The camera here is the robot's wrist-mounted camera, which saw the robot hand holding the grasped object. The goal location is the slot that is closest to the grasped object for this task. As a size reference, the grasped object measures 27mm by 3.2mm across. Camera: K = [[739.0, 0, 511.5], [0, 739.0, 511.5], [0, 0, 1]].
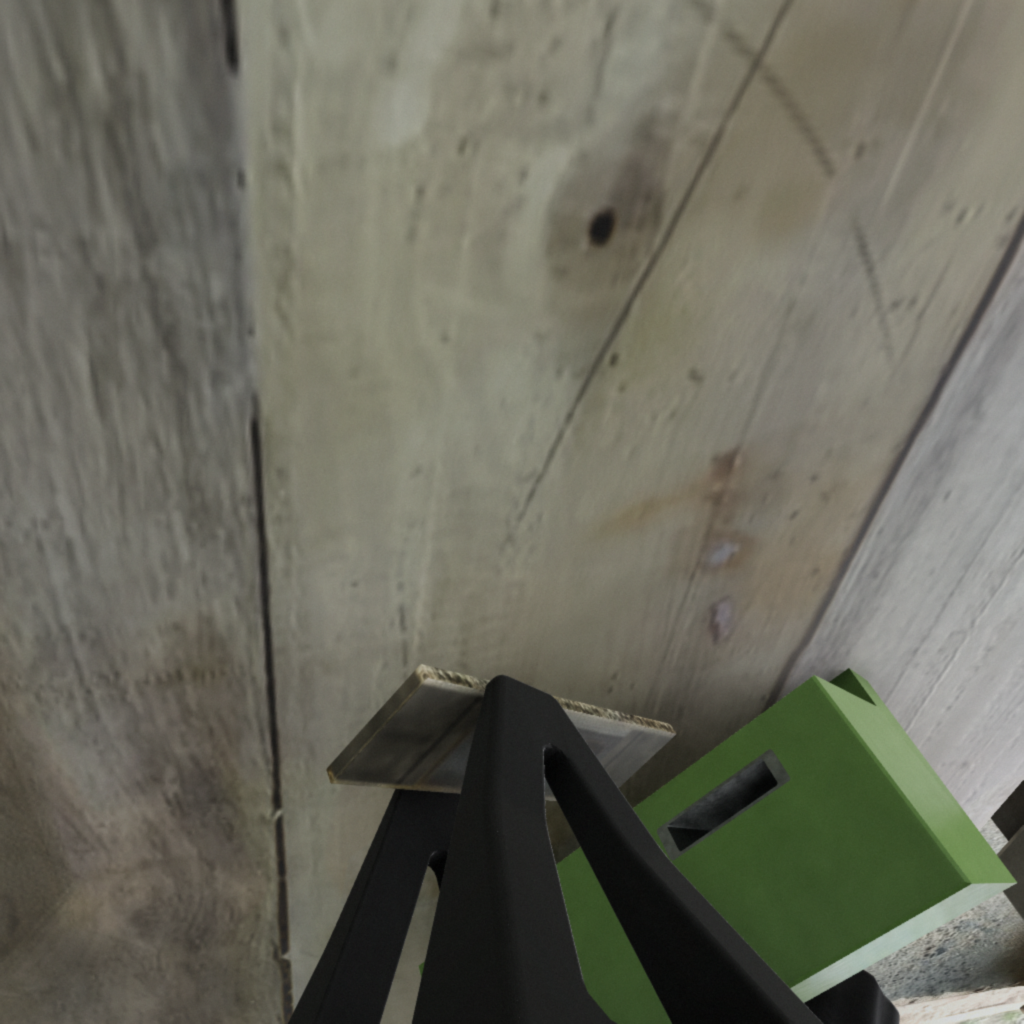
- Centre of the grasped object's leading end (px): (635, 764)
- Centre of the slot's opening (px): (720, 805)
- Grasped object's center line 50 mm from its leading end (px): (500, 744)
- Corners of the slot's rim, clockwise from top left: (666, 826), (762, 758), (778, 784), (679, 852)
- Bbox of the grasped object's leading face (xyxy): [594, 723, 677, 805]
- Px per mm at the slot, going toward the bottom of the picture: 4.4
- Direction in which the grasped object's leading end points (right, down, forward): [0.64, 0.32, 0.70]
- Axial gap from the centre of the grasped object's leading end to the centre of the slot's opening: 16.0 mm
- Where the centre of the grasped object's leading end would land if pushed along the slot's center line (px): (668, 771)
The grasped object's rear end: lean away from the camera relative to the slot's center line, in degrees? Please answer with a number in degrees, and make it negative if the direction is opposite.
-1
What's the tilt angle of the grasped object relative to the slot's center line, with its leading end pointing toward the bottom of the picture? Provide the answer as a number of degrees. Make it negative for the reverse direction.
-1
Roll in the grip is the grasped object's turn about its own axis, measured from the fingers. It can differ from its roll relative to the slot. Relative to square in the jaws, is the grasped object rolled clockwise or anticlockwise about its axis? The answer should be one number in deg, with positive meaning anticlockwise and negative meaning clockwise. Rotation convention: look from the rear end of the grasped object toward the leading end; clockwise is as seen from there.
9
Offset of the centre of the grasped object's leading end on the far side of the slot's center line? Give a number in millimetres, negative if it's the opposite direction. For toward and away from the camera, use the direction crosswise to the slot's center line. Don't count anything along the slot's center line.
14.8
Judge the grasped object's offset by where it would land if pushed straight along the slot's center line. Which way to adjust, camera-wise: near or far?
Near.
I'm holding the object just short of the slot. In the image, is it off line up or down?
up
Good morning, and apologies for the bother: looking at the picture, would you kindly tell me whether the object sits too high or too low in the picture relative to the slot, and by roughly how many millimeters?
Too high, by 6.0 mm
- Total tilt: 2°
